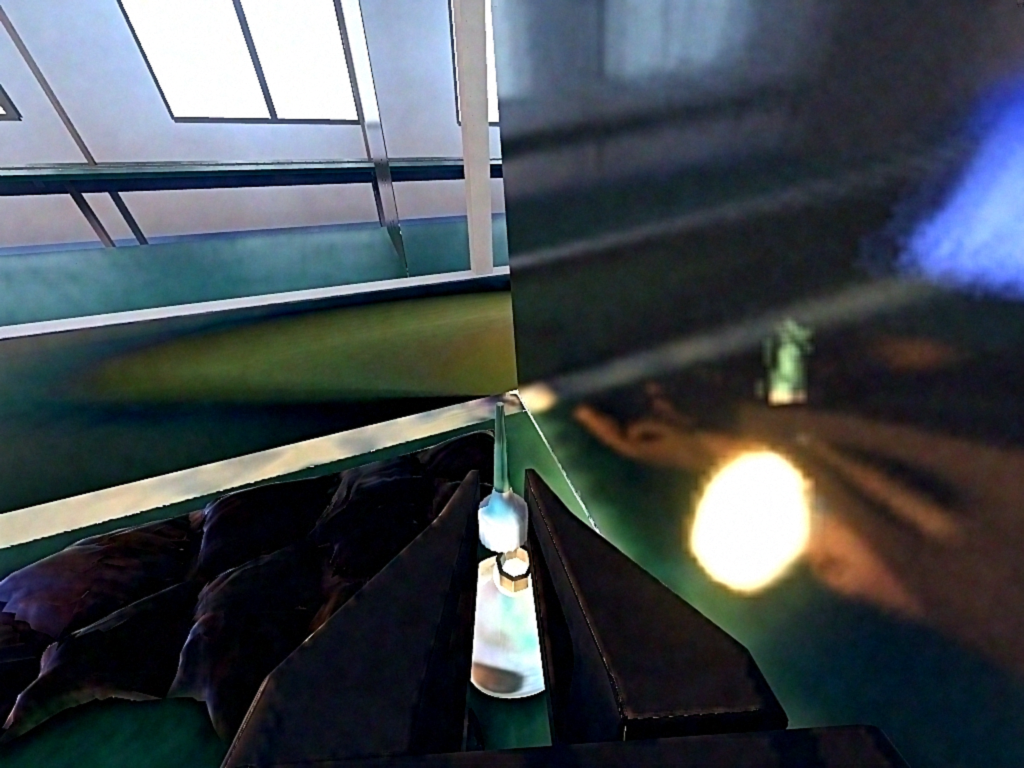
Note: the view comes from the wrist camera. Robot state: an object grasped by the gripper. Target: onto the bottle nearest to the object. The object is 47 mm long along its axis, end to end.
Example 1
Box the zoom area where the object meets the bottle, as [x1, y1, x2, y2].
[390, 410, 600, 620]
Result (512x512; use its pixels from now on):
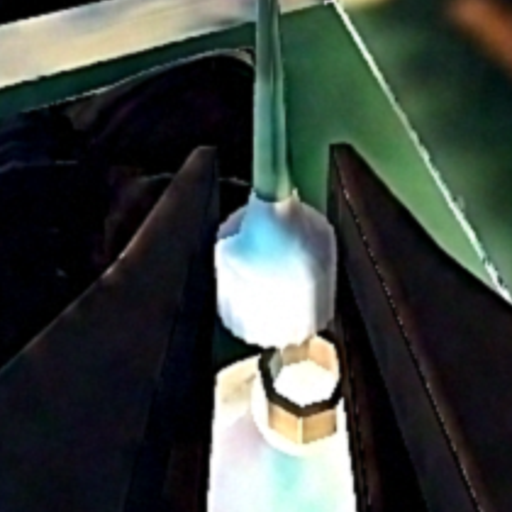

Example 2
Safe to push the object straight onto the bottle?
No. Swing the object's rear end 12 degrees nearer to the camera, pivoting on its leading end. Shift the object 3.7 mm to the right and 7.3 mm nearer to the camera. Then guide it straight on.

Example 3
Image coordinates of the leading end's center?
(277, 297)

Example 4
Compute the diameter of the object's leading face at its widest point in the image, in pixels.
123 px

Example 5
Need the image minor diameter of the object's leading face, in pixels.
99 px

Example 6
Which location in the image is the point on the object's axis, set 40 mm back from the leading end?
(268, 37)

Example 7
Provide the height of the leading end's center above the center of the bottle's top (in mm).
4.0 mm

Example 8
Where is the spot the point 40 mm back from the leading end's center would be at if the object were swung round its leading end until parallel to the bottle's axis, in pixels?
(272, 87)

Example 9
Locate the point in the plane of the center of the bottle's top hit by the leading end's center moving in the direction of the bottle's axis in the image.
(277, 313)
